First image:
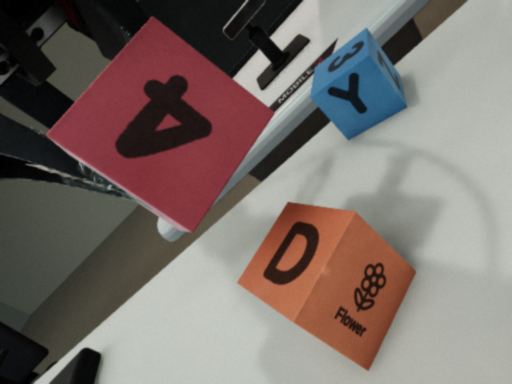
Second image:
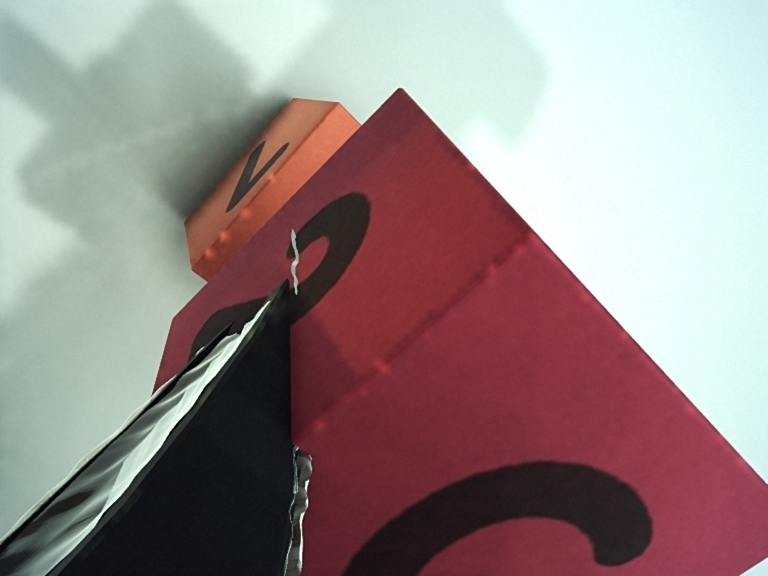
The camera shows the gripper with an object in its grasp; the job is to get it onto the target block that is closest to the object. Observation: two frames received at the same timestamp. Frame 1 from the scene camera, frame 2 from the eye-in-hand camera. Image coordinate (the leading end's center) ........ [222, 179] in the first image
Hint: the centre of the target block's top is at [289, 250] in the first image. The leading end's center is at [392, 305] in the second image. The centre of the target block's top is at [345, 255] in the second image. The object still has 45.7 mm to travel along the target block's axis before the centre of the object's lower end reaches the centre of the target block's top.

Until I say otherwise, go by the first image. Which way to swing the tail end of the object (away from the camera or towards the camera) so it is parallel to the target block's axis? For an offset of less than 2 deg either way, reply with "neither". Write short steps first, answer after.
If it were straight, the object would be seen about 71° from end-on
It's seen about 85° from end-on
Its tail end leans 85 - 71 = 14° away from the camera, so its leading end points towards the camera
Final answer: Towards

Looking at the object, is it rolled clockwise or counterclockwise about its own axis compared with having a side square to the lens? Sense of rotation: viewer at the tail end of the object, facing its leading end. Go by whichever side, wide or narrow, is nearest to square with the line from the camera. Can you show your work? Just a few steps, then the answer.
Across its leading end, its midline runs from [185, 232] to [255, 132]
Square to the camera, that would run from [185, 230] to [258, 129]
So it's rolled about 13° counterclockwise
Final answer: Counterclockwise

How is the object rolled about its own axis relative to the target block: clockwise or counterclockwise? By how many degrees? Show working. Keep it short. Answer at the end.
Across its leading end, its midline runs from [185, 232] to [255, 132]
Matched to the target block, that would run from [185, 232] to [255, 131]
So it's rolled about 1° counterclockwise
Final answer: Counterclockwise, 1 deg

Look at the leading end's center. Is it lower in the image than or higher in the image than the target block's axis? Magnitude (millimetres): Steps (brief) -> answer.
Leading end at [222, 179], target block at [289, 250]
Gap along the axis ≈ 45.7 mm
Pushed straight on, it lands at [295, 239]
Its miss has a component of 12.3 px up in the image
Scale that way ≈ 2.19 px/mm
Offset = 12.3 / 2.19 = 5.6 mm
Final answer: Higher, 5.6 mm

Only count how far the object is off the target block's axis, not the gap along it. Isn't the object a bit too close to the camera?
No
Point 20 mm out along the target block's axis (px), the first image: [259, 226]
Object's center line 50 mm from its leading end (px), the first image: [112, 101]
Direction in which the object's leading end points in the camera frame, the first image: [0.80, 0.58, 0.18]
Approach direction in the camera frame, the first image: [0.70, 0.59, 0.41]
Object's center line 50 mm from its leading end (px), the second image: [481, 571]
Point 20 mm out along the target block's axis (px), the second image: [370, 280]
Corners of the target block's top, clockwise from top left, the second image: [338, 99], [479, 243], [350, 389], [188, 270]
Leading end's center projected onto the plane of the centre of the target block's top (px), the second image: [326, 241]

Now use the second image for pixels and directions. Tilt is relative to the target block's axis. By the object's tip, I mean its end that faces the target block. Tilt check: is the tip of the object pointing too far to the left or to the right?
right

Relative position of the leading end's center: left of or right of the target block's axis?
Left

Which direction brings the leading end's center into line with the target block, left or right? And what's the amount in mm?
Right, 4.5 mm
